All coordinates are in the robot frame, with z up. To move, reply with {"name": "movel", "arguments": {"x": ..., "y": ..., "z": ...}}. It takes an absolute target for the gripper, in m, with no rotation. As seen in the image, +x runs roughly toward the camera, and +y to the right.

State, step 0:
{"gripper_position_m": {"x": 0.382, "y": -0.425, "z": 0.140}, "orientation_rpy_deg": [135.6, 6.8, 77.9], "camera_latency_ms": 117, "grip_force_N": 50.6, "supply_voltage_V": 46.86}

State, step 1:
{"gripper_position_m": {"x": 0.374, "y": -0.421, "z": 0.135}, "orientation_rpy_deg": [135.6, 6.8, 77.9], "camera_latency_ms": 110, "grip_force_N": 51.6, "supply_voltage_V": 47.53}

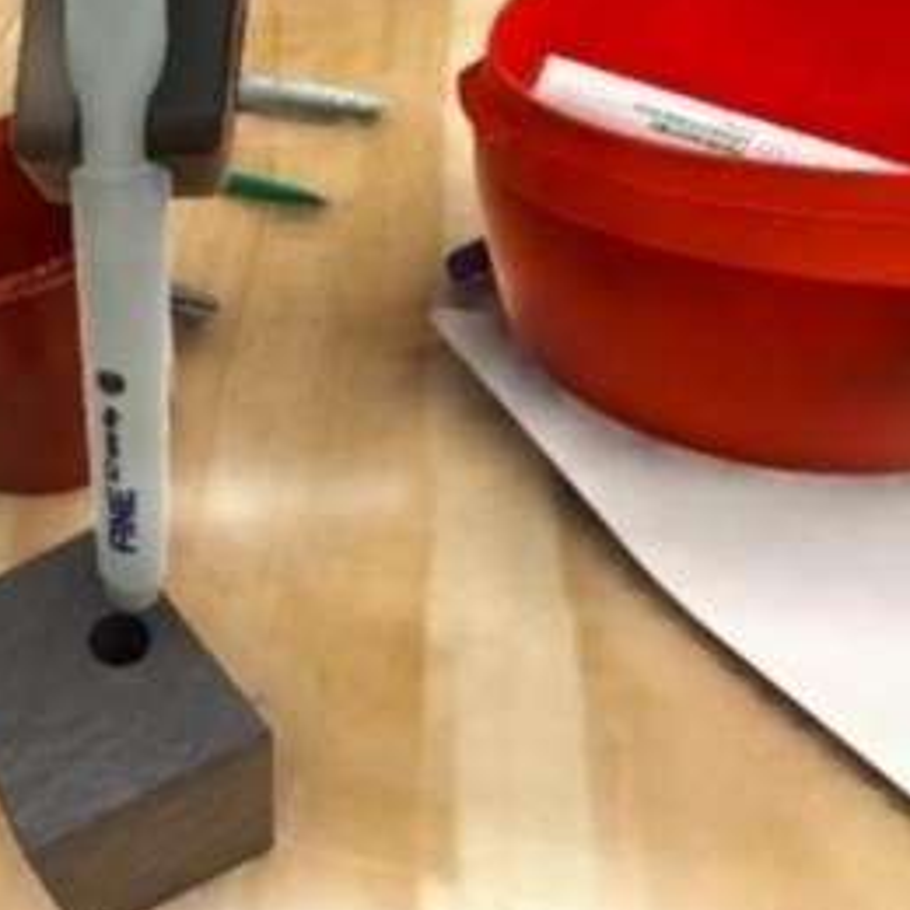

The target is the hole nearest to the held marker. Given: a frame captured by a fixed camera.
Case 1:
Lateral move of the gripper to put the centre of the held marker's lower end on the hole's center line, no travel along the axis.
{"name": "movel", "arguments": {"x": 0.378, "y": -0.424, "z": 0.135}}
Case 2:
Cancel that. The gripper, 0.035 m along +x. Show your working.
Now at {"x": 0.374, "y": -0.421, "z": 0.135}
Move by {"x": 0.035, "y": 0.000, "z": 0.000}
x: 0.374 + 0.035 = 0.409
y: -0.421 + 0.000 = -0.421
z: 0.135 + 0.000 = 0.135
So: {"name": "movel", "arguments": {"x": 0.409, "y": -0.421, "z": 0.135}}
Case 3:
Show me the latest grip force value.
51.6 N
